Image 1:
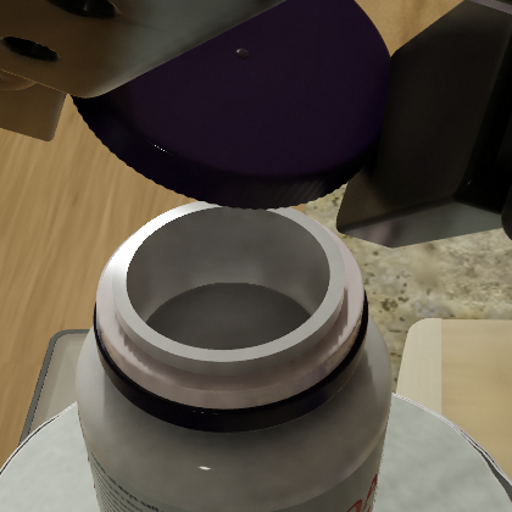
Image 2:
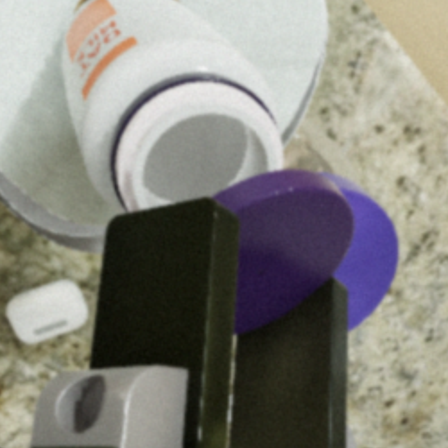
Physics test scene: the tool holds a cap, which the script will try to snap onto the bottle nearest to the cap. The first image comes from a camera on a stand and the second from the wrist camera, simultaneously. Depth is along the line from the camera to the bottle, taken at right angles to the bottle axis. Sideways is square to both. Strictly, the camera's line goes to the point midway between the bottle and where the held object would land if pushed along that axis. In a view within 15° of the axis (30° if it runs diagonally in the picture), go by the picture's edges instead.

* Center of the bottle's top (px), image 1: (225, 272)
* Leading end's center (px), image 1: (222, 78)
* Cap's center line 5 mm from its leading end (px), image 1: (237, 45)
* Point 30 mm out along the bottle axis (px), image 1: (221, 97)
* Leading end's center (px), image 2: (250, 250)
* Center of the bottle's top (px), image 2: (207, 176)
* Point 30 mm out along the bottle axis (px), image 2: (245, 242)
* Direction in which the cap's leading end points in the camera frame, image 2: [-0.43, -0.71, 0.56]
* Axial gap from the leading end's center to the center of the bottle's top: 32.7 mm
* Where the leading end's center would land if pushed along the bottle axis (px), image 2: (207, 177)
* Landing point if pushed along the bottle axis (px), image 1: (226, 273)
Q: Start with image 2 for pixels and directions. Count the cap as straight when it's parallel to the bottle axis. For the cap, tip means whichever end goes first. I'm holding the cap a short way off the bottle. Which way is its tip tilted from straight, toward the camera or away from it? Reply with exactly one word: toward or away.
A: toward
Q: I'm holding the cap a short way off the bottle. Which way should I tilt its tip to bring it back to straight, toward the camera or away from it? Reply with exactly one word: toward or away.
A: away
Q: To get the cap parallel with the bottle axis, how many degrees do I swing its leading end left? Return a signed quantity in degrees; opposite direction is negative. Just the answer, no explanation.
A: -1
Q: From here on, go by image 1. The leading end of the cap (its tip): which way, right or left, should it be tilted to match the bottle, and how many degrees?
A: Right, 21°
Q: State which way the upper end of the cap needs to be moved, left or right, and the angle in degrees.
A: Left, 21 degrees
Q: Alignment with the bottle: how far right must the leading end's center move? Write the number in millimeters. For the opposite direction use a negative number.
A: -0.2
